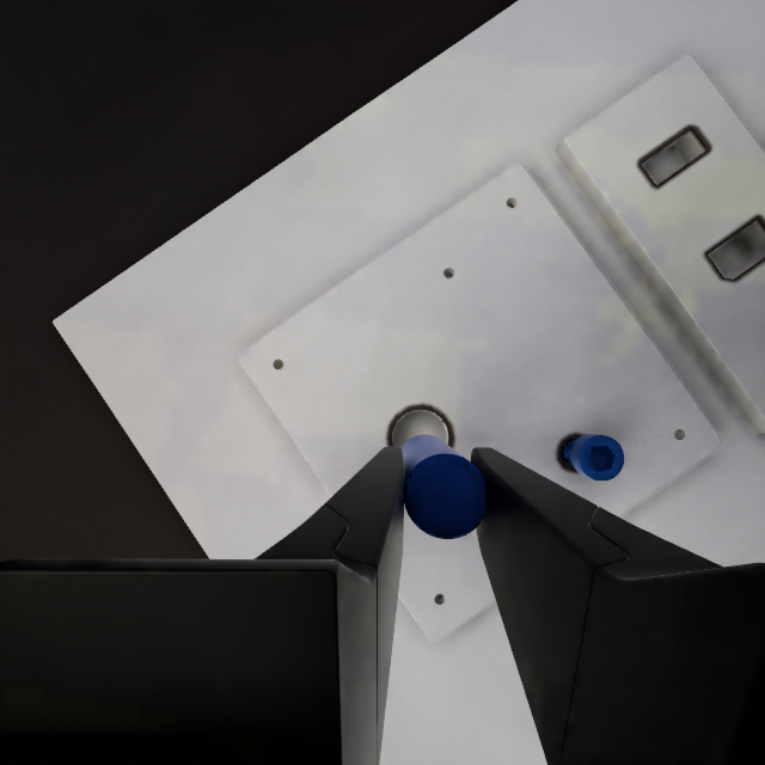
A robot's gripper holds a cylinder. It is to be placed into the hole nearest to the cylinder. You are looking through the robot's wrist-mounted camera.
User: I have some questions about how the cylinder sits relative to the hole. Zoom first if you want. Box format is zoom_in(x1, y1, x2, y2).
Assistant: zoom_in(340, 380, 500, 540)
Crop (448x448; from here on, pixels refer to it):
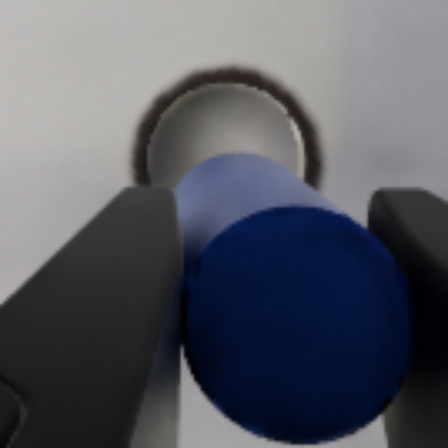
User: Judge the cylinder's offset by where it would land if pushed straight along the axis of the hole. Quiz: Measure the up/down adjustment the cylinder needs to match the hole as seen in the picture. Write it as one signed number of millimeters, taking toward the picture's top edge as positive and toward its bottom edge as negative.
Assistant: +5.5 mm
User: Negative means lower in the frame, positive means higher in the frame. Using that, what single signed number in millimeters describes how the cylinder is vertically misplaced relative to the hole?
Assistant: -5.5 mm
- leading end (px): (241, 230)
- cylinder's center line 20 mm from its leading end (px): (259, 259)
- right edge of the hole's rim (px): (306, 162)
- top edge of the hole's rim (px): (226, 81)
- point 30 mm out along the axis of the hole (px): (245, 190)
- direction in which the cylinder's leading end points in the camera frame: [0.01, 0.04, 1.00]
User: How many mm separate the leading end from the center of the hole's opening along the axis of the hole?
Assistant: Hard to tell when looking along the axis: about 8 to 24 mm. A side view would settle it.
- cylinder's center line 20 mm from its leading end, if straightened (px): (257, 261)
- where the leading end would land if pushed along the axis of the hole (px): (232, 211)
